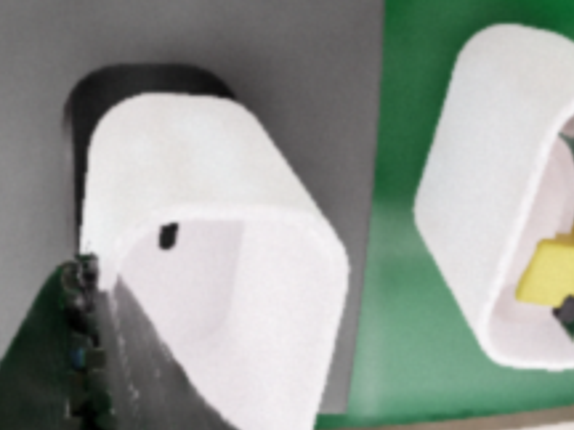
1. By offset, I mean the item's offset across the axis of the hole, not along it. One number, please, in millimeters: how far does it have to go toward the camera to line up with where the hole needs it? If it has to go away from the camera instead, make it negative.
+3.0 mm
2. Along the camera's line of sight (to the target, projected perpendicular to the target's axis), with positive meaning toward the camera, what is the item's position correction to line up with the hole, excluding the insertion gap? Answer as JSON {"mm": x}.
{"mm": 3.0}
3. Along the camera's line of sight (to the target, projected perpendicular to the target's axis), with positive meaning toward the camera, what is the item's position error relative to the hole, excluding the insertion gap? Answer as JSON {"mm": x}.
{"mm": -3.0}
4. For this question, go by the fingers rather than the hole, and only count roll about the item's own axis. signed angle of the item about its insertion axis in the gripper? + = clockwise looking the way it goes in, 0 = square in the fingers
+6.5°
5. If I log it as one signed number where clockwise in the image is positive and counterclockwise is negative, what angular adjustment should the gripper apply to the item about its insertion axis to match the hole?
-6.5°
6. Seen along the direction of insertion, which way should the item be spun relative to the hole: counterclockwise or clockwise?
It should be spun counterclockwise.
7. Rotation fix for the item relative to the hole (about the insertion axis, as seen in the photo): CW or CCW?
CCW
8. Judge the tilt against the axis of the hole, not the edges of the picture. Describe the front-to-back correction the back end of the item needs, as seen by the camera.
Leaning away from the camera
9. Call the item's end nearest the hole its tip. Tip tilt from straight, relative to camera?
1.7° away from the camera.
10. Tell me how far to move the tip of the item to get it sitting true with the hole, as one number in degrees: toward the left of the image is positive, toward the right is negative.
-7.6°
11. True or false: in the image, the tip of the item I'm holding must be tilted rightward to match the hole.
True
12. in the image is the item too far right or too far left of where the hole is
too far right
